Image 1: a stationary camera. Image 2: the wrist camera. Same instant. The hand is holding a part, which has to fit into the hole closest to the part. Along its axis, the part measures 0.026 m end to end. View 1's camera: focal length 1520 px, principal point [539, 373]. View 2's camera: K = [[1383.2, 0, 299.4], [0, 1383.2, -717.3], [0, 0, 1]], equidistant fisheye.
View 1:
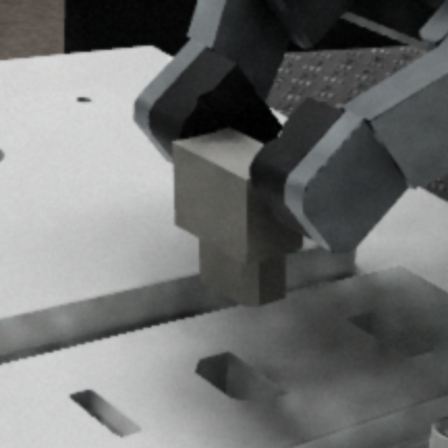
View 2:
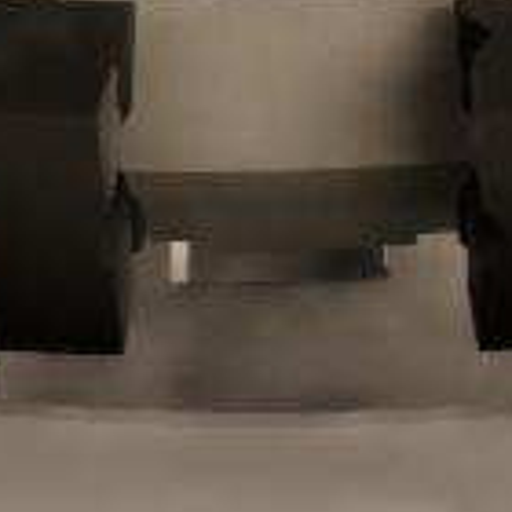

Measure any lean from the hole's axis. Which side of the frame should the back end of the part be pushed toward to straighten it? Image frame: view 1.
Right
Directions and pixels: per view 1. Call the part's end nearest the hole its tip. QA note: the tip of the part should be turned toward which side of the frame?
Left
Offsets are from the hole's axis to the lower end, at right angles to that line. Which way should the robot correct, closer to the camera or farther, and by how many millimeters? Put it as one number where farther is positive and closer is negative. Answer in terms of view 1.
-3.3 mm
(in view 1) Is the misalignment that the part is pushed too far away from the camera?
Yes
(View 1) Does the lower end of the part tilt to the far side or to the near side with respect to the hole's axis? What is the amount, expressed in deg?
far side, 1 deg
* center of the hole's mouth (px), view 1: [236, 378]
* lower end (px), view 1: [239, 287]
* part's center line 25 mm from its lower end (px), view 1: [237, 157]
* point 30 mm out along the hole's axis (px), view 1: [248, 227]
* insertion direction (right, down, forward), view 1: [-0.16, 0.88, 0.45]
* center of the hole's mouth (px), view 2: [278, 229]
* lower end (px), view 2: [303, 201]
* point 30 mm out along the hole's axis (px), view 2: [249, 141]
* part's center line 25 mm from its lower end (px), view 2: [295, 83]
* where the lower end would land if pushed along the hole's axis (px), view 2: [313, 244]
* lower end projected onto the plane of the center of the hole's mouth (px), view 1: [233, 369]
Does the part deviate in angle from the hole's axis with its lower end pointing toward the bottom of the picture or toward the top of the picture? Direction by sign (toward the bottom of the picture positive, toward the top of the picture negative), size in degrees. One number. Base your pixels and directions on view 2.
+4
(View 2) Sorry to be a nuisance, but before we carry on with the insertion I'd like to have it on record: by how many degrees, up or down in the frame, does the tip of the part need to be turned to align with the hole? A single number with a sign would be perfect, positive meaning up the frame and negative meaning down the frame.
+4°
